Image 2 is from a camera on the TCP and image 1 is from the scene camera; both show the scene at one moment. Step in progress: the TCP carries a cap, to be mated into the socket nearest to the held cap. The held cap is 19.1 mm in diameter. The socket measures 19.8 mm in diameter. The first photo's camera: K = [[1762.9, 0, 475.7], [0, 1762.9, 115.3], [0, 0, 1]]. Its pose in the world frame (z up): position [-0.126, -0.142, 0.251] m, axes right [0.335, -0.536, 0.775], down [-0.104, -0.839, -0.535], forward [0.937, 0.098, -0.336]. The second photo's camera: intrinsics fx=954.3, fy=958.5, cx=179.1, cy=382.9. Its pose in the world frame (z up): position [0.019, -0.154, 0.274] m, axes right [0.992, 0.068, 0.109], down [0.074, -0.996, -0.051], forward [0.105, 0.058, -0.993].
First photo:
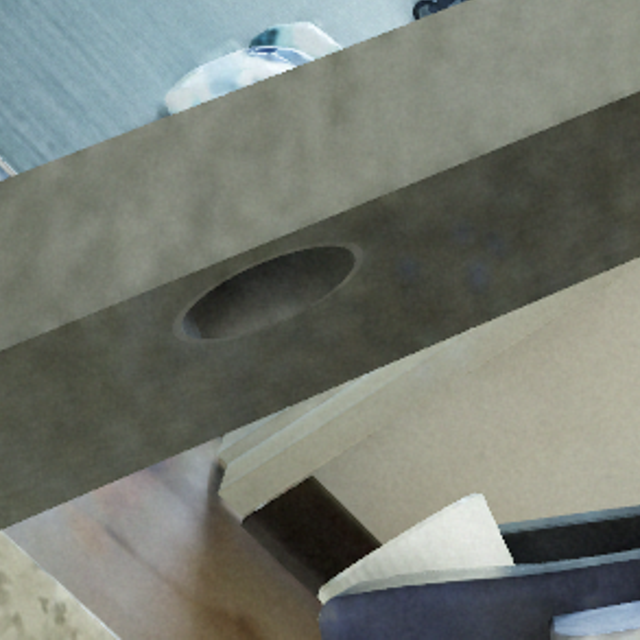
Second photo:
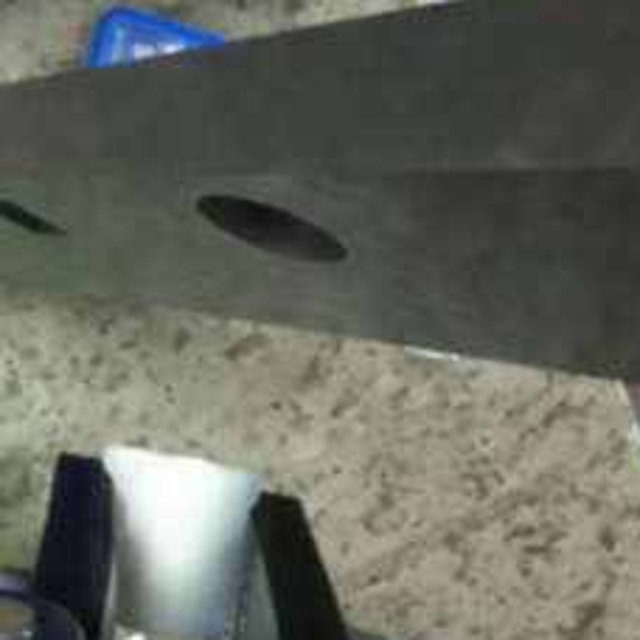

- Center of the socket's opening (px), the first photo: (269, 293)
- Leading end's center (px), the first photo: (398, 540)
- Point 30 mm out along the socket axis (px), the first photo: (380, 552)
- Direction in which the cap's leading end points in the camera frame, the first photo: [-0.52, -0.83, 0.22]
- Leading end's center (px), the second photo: (184, 459)
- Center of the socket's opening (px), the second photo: (270, 230)
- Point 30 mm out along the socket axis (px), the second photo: (184, 460)
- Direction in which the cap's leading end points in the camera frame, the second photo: [0.18, -0.98, 0.11]
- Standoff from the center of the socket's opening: 2.99 cm
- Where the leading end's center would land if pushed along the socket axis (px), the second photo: (272, 225)
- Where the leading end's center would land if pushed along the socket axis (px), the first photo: (285, 281)
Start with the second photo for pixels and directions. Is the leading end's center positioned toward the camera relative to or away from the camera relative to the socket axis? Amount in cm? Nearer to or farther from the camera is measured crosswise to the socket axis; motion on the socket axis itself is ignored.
Toward, 0.26 cm
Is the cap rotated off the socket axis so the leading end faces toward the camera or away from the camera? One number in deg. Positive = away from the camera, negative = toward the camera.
1
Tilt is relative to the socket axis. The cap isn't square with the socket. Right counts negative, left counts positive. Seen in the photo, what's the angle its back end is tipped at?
-10°
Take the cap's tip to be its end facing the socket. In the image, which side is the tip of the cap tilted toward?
Left
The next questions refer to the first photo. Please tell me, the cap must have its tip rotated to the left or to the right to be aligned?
To the right.
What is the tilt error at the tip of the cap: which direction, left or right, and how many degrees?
Left, 7°
